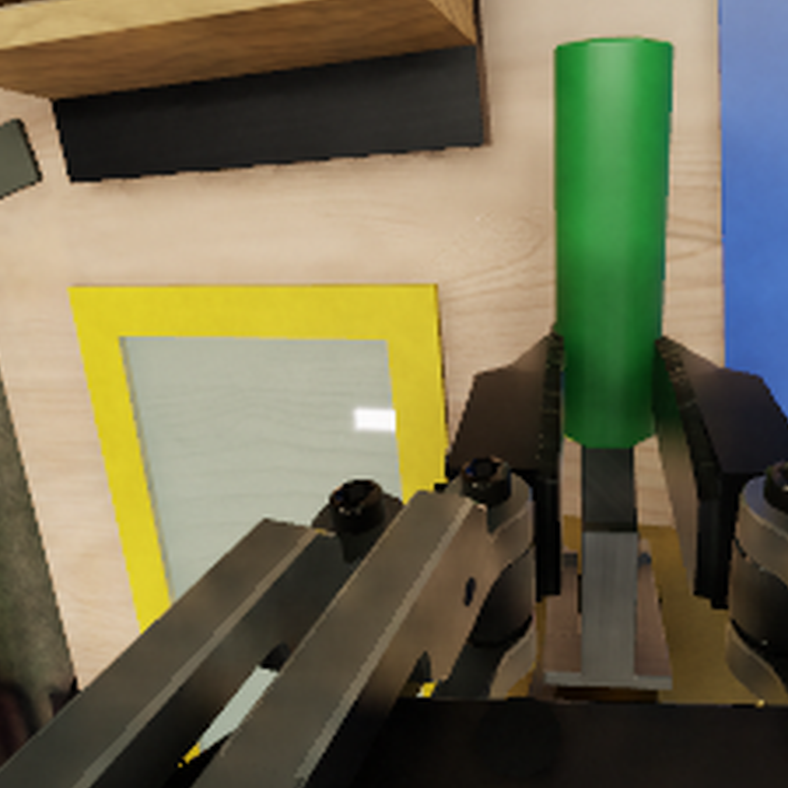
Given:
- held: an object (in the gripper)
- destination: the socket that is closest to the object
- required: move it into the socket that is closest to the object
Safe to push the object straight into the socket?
Not yet. Roll the object 9° clockwise, as seen from its back end. Then guide it straight in.
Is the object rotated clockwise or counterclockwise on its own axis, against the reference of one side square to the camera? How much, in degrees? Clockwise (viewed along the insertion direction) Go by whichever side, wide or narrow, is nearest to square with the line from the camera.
3° counterclockwise
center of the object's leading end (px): (602, 611)
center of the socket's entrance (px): (601, 637)
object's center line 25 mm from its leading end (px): (604, 509)
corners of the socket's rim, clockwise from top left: (561, 571), (661, 584), (656, 727), (524, 704)
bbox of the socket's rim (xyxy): [524, 571, 661, 727]
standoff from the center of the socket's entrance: 6.5 mm
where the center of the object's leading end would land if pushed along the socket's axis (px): (601, 636)
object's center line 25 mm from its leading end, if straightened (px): (604, 507)
